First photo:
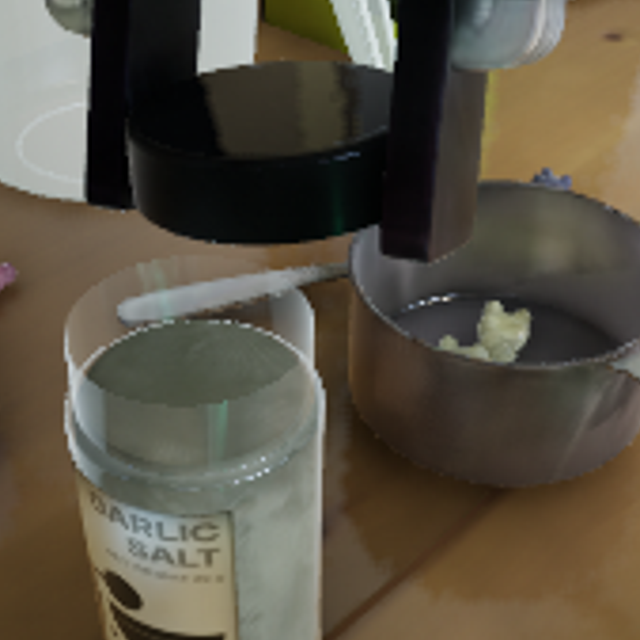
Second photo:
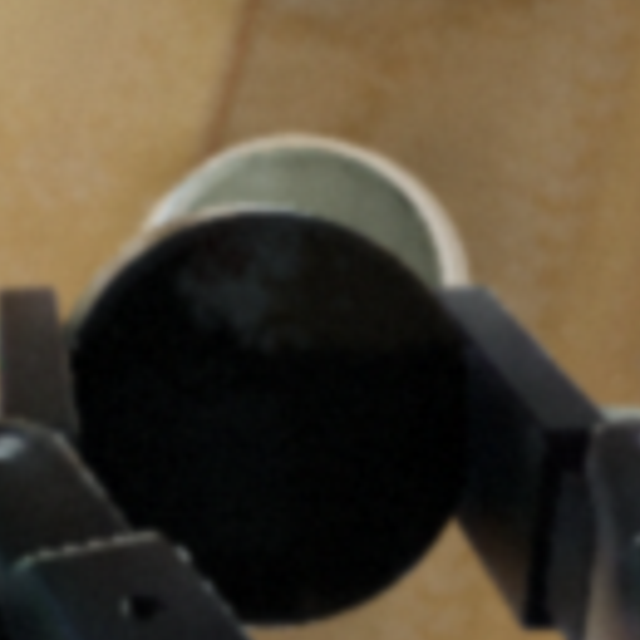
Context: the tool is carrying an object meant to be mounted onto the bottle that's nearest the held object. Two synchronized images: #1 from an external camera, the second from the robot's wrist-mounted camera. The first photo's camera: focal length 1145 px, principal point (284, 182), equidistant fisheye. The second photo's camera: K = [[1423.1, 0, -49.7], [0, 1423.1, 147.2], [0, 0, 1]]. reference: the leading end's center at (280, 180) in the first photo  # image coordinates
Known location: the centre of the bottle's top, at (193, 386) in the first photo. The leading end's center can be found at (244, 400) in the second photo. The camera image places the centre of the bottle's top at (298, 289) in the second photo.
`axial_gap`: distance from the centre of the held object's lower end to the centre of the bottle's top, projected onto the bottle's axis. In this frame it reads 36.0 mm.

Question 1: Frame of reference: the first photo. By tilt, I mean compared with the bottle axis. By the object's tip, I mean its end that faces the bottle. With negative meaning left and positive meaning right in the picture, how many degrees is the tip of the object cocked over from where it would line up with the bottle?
3°
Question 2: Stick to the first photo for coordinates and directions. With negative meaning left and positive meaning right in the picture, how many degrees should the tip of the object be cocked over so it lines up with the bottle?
-3°
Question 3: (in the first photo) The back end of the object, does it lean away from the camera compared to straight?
Yes
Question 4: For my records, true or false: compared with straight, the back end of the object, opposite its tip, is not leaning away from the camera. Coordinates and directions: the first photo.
False
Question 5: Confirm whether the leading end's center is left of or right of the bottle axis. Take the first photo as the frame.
right
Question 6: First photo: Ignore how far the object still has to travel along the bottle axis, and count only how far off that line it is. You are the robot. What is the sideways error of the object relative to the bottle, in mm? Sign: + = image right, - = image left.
+15.2 mm
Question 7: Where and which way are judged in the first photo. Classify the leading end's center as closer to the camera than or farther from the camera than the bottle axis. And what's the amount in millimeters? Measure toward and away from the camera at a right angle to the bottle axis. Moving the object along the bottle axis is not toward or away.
4.3 mm farther
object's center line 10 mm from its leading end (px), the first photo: (275, 118)
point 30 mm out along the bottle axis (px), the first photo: (182, 233)
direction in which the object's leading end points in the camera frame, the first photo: [0.08, 0.92, 0.39]
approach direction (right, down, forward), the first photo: [0.01, 0.87, 0.49]
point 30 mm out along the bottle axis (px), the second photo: (332, 298)
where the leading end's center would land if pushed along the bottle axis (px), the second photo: (220, 371)
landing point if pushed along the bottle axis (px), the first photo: (283, 366)
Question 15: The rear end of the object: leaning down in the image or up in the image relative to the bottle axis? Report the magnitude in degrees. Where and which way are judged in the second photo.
4° down
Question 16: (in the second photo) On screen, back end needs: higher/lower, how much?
Higher, 4°
